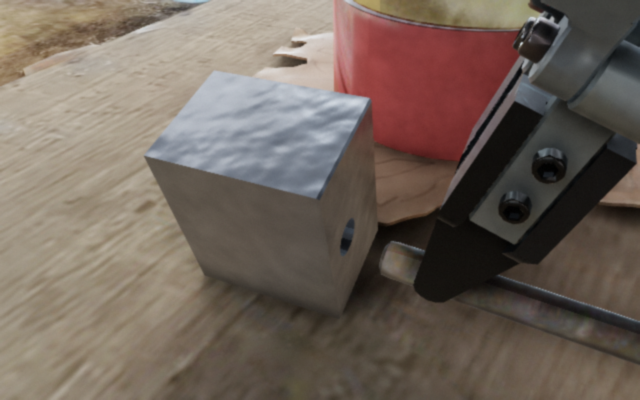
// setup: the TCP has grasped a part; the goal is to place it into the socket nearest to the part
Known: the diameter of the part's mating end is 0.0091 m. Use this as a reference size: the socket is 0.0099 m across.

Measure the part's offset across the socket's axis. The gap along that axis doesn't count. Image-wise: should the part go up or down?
Up

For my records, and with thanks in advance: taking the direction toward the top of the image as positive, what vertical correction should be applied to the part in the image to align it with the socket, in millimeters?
+2 mm

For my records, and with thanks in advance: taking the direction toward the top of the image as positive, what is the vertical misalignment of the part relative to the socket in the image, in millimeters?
-2 mm

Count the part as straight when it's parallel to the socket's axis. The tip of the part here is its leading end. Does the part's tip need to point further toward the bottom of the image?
Yes

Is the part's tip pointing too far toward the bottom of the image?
No

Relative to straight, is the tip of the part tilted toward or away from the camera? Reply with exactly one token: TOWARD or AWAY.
TOWARD

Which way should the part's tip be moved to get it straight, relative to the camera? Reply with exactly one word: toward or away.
away

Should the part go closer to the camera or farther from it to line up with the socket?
Closer

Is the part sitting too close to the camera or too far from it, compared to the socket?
Too far
